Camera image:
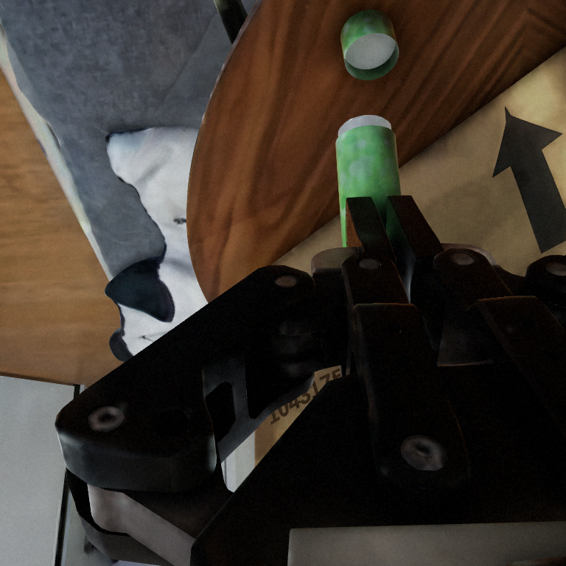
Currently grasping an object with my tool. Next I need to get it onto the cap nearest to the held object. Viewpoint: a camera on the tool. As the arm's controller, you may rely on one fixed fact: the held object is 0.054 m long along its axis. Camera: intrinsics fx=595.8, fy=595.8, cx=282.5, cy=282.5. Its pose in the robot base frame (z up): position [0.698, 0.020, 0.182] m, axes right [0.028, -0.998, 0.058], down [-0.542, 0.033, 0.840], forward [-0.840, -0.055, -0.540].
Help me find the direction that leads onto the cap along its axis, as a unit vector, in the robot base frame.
[0.00, 0.00, -1.00]

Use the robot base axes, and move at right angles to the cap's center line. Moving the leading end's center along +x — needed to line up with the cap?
Yes

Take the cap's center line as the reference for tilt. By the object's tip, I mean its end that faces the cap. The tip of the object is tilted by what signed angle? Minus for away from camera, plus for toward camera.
+16.0°

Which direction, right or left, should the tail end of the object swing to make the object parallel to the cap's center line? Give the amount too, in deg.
5.1 degrees right

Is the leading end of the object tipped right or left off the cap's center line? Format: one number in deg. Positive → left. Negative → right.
-5.1

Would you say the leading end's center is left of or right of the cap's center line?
Left

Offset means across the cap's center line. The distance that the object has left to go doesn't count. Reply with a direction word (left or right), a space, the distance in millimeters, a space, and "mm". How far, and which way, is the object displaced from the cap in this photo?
left 6.7 mm

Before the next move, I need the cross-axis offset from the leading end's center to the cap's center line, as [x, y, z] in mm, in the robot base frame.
[1.5, -6.5, 0.0]

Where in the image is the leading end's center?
[364, 127]

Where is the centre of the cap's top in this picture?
[369, 48]

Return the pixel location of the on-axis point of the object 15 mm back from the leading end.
[368, 172]

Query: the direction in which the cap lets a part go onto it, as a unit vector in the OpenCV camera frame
[-0.06, -0.84, 0.54]

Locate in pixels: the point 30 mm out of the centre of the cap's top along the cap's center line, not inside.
[383, 109]

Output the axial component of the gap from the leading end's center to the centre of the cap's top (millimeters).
36.1

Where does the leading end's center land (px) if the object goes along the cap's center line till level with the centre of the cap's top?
[350, 52]

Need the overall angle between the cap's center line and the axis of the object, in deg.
16.8
